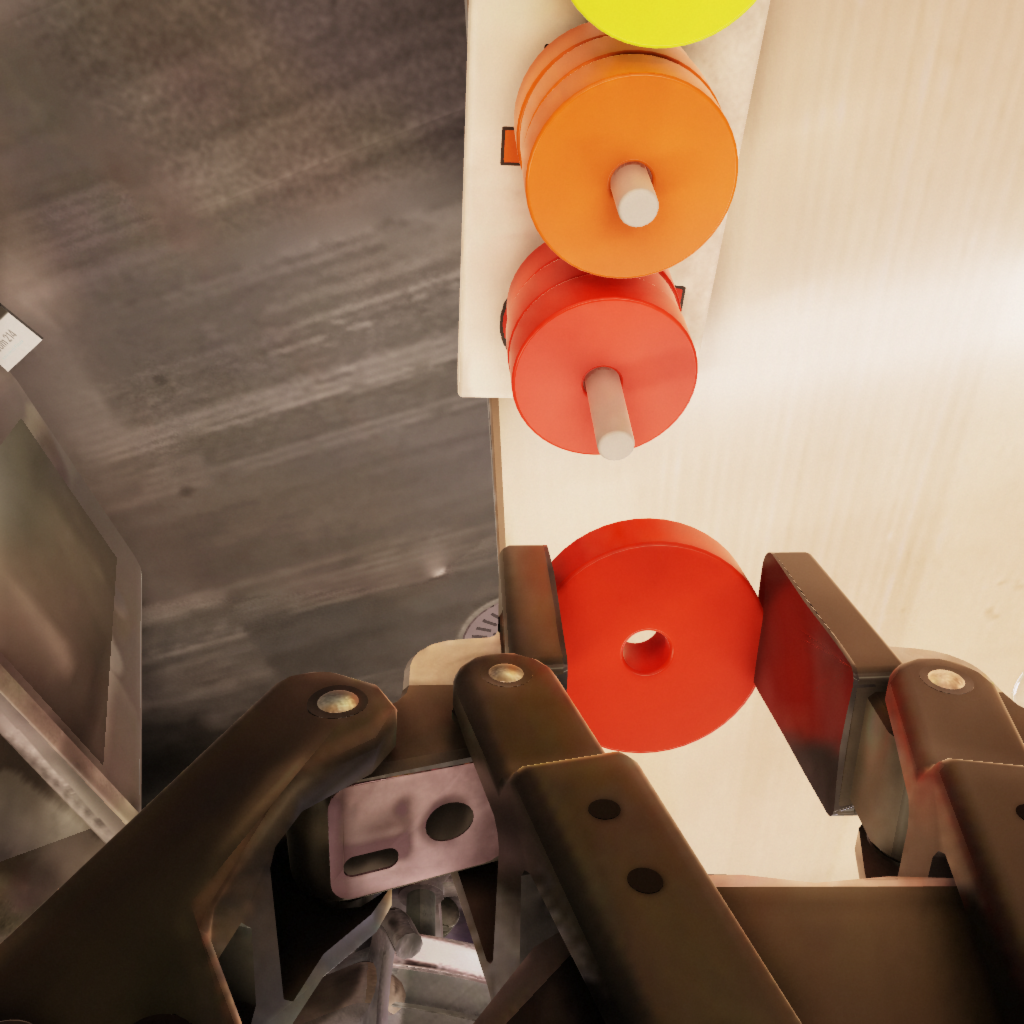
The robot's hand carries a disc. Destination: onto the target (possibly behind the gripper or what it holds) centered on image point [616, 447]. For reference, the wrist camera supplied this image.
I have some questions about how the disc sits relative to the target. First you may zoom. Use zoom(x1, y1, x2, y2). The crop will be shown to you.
zoom(400, 380, 800, 780)
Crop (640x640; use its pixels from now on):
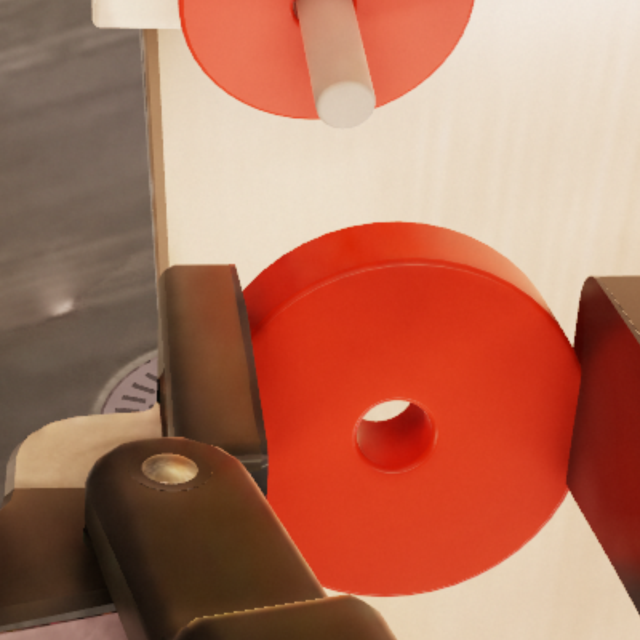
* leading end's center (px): (382, 387)
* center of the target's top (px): (346, 107)
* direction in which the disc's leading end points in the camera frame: [-0.05, -0.37, 0.93]
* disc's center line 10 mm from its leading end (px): (400, 436)
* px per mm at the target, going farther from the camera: 7.0

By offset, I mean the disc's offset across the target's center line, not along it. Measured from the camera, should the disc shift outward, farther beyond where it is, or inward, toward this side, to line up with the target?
Inward

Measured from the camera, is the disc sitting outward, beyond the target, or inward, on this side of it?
Outward

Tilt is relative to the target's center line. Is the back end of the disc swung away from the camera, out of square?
No

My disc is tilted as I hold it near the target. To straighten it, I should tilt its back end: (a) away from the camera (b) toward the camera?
a
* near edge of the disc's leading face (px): (343, 225)

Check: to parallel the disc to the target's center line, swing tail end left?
yes

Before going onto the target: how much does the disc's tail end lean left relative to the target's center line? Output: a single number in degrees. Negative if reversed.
-4
